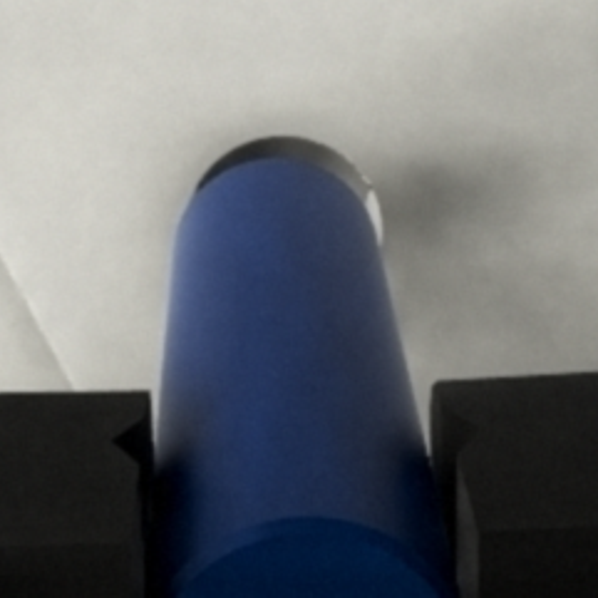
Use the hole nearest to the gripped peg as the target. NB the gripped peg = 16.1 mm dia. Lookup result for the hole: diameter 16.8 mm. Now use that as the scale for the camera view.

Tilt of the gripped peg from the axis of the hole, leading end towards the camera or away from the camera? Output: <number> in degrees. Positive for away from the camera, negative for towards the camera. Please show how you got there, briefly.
If it were straight, the gripped peg would be seen about 24° from end-on
It's seen about 23° from end-on
Its tail end leans 24 - 23 = 1° towards the camera, so its leading end points away from the camera
Answer: +1
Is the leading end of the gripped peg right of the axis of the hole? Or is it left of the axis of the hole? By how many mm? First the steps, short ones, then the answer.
Leading end at (275, 255), hole at (283, 230)
Gap along the axis ≈ 13.7 mm
Pushed straight in, it lands at (276, 188)
Its miss has a component of 7.7 px left
Scale that way ≈ 11.48 px/mm
Offset = 7.7 / 11.48 = 0.7 mm
Answer: 0.7 mm left
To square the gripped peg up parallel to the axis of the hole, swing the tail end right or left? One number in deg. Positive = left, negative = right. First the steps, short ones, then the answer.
Leading end at (275, 255)
30 mm back along its center line: (290, 463)
If it were straight, that would be at (271, 470)
The difference has a component of 18.7 px right
At about 16.91 px/mm, that's 18.7 / 16.91 = 1.1 mm
Its tail end leans asin(1.1 / 30) = 2° that way, so its leading end points left
Answer: +2
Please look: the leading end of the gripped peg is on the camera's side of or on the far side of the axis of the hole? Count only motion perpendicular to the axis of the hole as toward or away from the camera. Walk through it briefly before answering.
Leading end at (275, 255), hole at (283, 230)
Gap along the axis ≈ 13.7 mm
Pushed straight in, it lands at (276, 188)
Its miss has a component of 42.1 px towards the camera
Scale that way ≈ 10.95 px/mm
Offset = 42.1 / 10.95 = 3.8 mm
Answer: Camera's side
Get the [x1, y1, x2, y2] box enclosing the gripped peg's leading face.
[172, 156, 377, 352]
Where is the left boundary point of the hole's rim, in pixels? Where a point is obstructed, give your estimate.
(186, 228)
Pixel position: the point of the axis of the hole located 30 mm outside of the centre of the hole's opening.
(282, 410)
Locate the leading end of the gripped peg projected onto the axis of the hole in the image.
(283, 301)
